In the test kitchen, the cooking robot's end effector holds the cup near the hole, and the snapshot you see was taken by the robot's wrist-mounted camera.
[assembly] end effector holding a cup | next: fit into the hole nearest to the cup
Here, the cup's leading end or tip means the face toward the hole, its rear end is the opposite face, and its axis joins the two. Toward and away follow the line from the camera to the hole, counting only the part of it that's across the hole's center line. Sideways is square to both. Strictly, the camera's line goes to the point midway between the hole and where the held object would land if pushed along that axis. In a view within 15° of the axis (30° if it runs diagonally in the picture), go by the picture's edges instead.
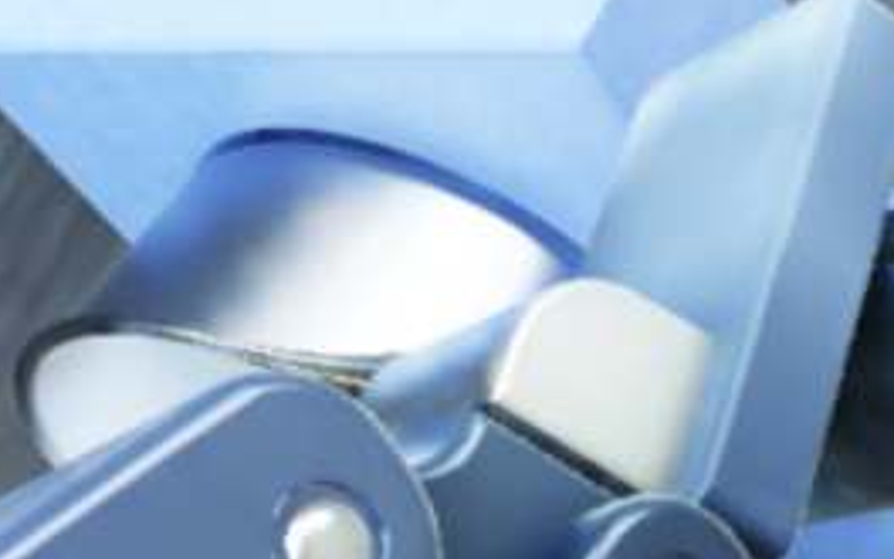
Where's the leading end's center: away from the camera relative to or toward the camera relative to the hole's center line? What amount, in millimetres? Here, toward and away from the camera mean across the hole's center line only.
toward, 3.0 mm
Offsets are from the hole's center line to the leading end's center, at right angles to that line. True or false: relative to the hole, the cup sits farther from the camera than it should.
False
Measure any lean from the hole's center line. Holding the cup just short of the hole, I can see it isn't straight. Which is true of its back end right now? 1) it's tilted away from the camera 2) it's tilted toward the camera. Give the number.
2
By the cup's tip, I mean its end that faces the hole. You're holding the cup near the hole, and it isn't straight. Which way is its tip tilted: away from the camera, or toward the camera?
away
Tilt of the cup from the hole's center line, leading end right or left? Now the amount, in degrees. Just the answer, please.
0 deg
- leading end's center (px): (441, 325)
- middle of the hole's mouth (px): (451, 322)
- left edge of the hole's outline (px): (193, 173)
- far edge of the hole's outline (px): (395, 416)
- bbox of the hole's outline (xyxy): [192, 127, 715, 488]
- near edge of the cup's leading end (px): (513, 204)
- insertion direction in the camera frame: [0.38, -0.79, 0.49]
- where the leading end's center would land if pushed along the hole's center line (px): (452, 308)
